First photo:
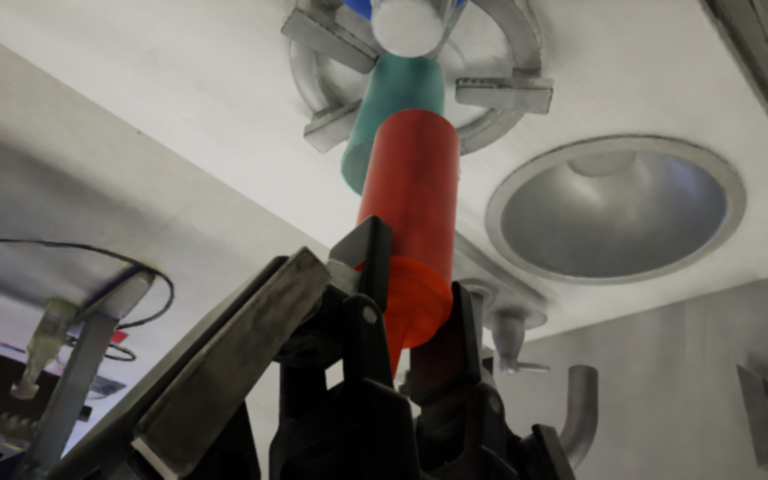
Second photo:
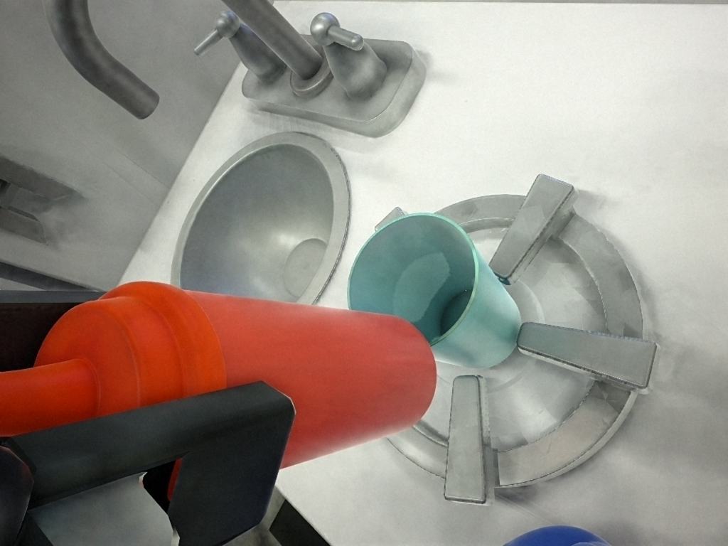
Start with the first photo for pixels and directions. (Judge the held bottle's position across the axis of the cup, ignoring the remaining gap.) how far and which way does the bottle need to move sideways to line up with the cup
8.5 mm left
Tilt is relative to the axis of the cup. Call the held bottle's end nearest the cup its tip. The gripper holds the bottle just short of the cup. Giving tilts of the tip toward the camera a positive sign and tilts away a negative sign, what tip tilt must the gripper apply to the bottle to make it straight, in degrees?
+12°
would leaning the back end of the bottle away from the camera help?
yes
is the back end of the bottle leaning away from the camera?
no
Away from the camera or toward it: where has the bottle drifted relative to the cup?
Toward it
